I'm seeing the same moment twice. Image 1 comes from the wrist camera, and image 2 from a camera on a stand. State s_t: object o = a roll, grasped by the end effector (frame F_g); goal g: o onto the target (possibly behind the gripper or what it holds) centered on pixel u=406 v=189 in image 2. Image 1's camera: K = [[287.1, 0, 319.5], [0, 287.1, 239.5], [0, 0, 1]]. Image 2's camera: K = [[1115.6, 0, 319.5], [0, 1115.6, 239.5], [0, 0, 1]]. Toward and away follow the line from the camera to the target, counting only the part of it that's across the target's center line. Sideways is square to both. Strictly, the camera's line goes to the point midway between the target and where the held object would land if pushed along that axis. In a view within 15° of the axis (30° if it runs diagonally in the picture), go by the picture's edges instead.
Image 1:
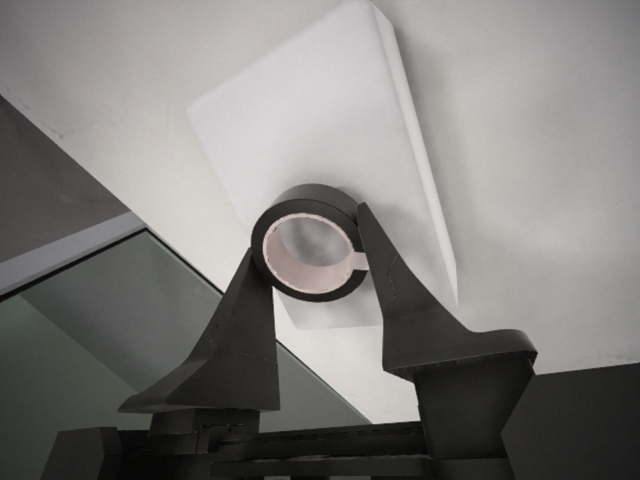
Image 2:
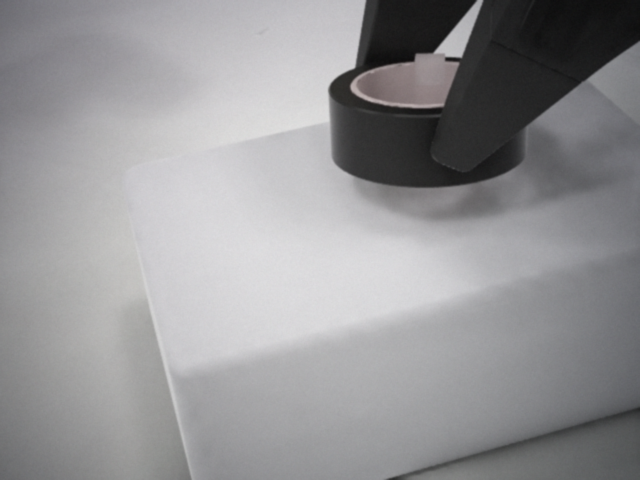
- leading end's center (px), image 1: (316, 235)
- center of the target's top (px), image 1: (318, 214)
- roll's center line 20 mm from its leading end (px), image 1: (307, 256)
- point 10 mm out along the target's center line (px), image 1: (311, 222)
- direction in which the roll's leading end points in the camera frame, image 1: [0.19, -0.49, 0.85]
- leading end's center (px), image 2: (428, 152)
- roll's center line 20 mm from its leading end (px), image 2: (427, 83)
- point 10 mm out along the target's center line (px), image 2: (404, 158)
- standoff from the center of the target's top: 10.2 mm
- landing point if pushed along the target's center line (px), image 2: (430, 183)
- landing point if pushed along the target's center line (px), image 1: (323, 226)
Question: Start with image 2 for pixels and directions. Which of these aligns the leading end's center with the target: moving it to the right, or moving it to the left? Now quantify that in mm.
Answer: left, 6.7 mm
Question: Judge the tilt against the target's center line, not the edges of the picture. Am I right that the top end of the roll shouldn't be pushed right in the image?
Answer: Yes
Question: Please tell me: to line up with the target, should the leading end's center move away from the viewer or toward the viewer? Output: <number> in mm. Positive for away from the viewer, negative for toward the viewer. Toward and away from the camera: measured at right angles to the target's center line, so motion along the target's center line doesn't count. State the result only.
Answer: -2.1
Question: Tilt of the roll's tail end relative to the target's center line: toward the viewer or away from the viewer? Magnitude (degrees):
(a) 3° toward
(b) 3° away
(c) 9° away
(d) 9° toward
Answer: c
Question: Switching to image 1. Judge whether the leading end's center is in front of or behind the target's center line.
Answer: behind
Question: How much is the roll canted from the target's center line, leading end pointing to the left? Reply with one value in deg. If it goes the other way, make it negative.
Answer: 9
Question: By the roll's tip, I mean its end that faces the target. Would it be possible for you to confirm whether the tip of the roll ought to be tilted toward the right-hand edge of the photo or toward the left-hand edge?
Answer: It ought to be tilted toward the right-hand edge.
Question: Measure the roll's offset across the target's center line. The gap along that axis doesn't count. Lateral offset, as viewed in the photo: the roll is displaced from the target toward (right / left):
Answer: Right
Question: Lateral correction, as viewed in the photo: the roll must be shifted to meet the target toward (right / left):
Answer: Left
